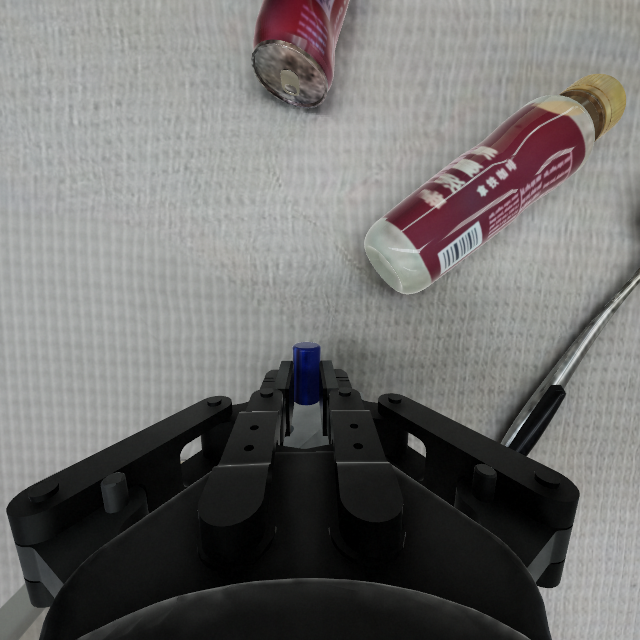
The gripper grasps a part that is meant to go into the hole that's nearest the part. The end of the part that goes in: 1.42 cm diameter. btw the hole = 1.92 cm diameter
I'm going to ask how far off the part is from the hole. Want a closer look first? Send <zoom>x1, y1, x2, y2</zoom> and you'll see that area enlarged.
<zoom>230, 290, 410, 470</zoom>
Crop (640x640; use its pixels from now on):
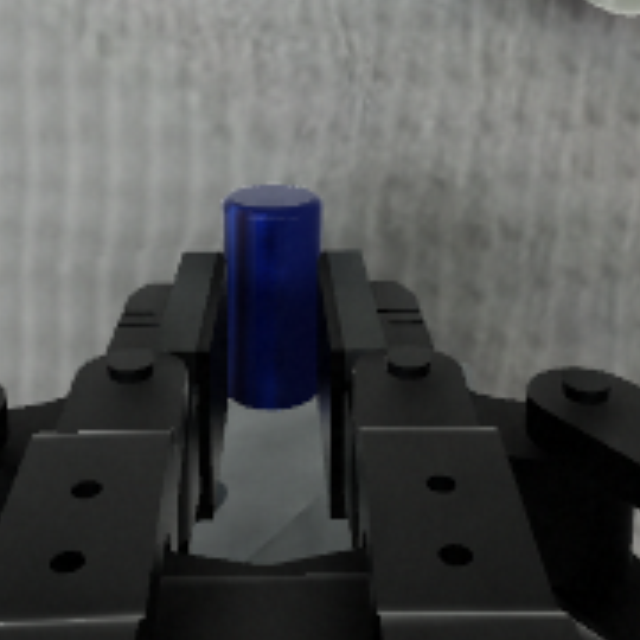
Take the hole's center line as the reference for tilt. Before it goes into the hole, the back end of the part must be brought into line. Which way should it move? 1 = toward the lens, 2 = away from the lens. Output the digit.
2
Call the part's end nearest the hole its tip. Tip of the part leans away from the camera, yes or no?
Yes
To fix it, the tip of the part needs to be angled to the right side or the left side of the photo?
It needs to be angled to the right side.
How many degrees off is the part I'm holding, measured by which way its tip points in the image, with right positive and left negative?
-10°
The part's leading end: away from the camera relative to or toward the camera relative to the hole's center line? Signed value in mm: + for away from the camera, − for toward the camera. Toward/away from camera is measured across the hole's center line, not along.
-10
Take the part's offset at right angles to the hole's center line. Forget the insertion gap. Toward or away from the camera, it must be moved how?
Away from the camera
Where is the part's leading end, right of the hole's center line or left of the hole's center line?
Right
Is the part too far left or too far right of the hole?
right
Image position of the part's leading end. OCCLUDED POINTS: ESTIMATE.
[272, 388]
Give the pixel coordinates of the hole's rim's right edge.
[227, 489]
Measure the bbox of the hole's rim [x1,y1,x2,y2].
[107, 476, 227, 538]
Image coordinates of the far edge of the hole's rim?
[166, 481]
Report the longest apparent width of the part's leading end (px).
93 px
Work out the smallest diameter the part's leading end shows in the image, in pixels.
43 px
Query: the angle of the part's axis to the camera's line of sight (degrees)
64°
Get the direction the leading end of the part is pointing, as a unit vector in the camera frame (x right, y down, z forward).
[-0.01, 0.98, 0.19]
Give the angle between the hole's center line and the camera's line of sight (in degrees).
66°
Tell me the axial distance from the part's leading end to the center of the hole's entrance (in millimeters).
18 mm
